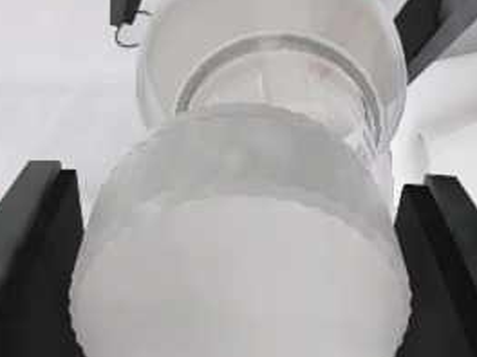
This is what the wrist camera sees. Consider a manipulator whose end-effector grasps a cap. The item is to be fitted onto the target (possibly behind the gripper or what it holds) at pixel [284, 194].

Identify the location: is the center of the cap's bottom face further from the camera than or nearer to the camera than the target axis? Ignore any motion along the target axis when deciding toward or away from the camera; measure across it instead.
Nearer
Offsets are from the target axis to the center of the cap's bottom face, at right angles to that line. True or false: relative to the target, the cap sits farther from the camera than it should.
False
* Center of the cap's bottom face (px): [239, 233]
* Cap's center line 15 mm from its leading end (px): [240, 312]
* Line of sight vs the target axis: 33°
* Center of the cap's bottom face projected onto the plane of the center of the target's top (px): [239, 170]
